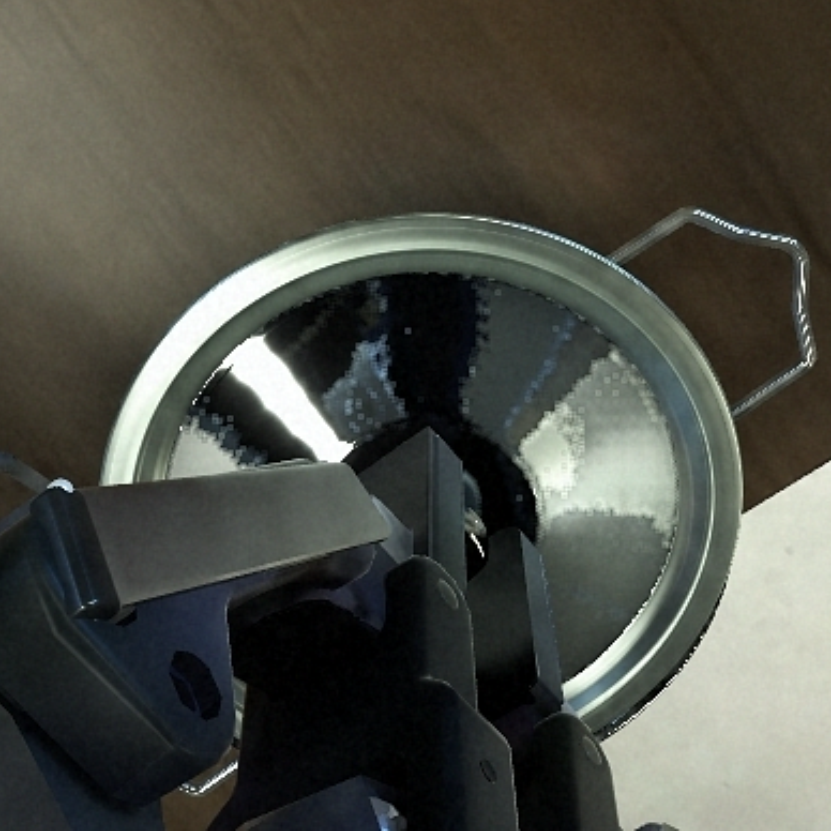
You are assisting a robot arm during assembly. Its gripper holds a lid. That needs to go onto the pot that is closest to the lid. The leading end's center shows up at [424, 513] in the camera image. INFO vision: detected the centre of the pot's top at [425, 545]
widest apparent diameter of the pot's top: 633 px
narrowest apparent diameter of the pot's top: 545 px
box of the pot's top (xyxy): [106, 247, 737, 795]
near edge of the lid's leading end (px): [398, 257]
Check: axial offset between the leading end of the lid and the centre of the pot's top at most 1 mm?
yes
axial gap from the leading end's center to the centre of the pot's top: 0.0008 m
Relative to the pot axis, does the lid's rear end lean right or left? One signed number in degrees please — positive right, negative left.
1
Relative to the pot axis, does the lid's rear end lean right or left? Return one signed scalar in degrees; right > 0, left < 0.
1
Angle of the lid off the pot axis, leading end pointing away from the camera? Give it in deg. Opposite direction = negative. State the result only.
0
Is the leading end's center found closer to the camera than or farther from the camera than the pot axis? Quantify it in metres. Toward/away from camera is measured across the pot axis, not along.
0.0064 m closer
